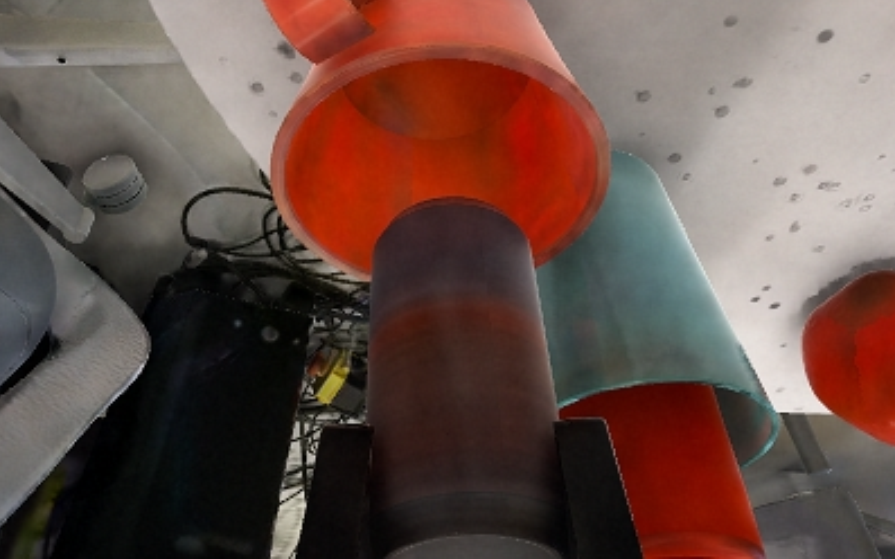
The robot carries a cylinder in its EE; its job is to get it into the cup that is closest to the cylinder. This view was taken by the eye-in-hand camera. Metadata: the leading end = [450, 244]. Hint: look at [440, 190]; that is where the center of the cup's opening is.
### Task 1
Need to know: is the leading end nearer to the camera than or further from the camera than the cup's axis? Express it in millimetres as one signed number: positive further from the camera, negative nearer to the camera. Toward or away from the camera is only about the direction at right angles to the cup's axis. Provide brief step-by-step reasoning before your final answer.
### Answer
Leading end at [450, 244], cup at [440, 190]
Gap along the axis ≈ 5.5 mm
Pushed straight in, it lands at [448, 221]
Its miss has a component of 31.6 px further from the camera
Scale that way ≈ 3.93 px/mm
Offset = 31.6 / 3.93 = 8.0 mm
=> 8.0
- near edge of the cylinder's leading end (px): [447, 193]
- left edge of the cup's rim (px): [286, 198]
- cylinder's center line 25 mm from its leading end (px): [458, 368]
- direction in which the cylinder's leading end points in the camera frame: [-0.01, -0.71, 0.71]
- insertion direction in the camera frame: [-0.01, -0.71, 0.70]
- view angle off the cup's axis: 45°
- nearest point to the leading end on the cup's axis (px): [441, 213]
